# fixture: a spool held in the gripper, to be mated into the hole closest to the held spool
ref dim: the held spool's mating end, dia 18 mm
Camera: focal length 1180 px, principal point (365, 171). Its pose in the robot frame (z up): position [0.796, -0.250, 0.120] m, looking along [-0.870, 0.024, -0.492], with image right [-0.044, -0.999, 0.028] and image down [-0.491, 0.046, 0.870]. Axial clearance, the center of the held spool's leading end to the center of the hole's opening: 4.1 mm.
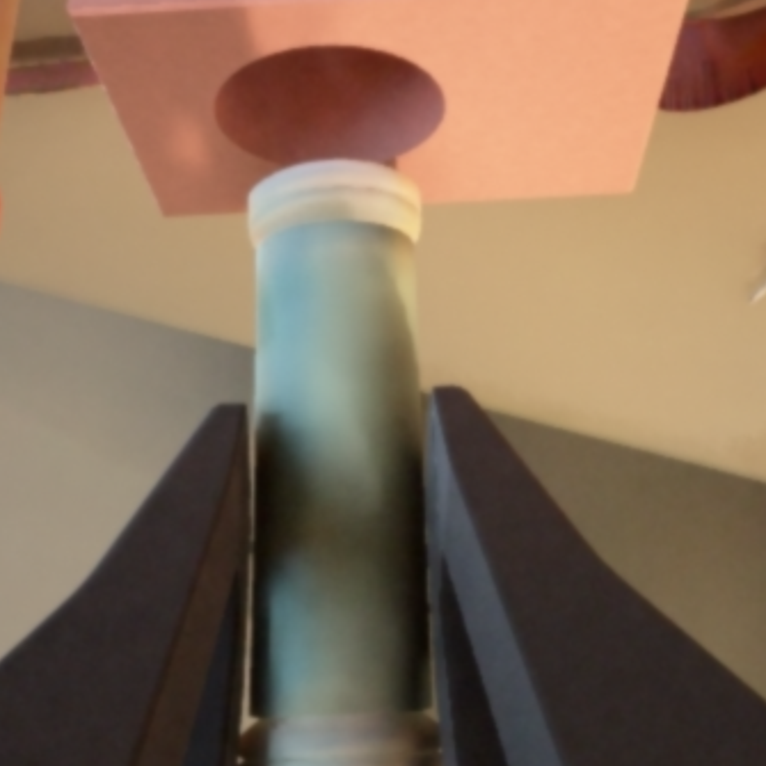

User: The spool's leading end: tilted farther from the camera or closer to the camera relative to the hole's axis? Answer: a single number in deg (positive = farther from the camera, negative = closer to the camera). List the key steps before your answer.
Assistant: If it were straight, the spool would be seen about 61° from end-on
It's seen about 66° from end-on
Its tail end leans 66 - 61 = 5° farther from the camera, so its leading end points closer to the camera
Answer: -5
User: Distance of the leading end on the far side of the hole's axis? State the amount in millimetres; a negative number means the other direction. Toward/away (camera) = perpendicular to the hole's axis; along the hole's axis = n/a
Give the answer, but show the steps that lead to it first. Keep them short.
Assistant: Leading end at (334, 190), hole at (330, 112)
Gap along the axis ≈ 4.1 mm
Pushed straight in, it lands at (333, 157)
Its miss has a component of 44.6 px farther from the camera
Scale that way ≈ 4.98 px/mm
Offset = 44.6 / 4.98 = 9.0 mm
Answer: 9.0
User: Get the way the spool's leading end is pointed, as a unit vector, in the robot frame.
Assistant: [0.09, -0.01, -1.00]
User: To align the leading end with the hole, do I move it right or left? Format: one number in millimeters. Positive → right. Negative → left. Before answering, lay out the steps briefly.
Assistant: Leading end at (334, 190), hole at (330, 112)
Gap along the axis ≈ 4.1 mm
Pushed straight in, it lands at (333, 157)
Its miss has a component of 2.8 px right
Scale that way ≈ 9.6 px/mm
Offset = 2.8 / 9.6 = 0.3 mm
Answer: -0.3
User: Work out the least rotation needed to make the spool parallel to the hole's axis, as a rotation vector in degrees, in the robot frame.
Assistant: [0, 5, 0]
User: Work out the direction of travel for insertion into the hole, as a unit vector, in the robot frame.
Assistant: [0.00, 0.00, -1.00]
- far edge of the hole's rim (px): (331, 169)
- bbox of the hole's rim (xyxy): [213, 44, 445, 169]
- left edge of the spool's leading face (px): (248, 191)
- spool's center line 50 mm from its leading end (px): (341, 710)
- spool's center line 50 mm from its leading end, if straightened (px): (343, 707)
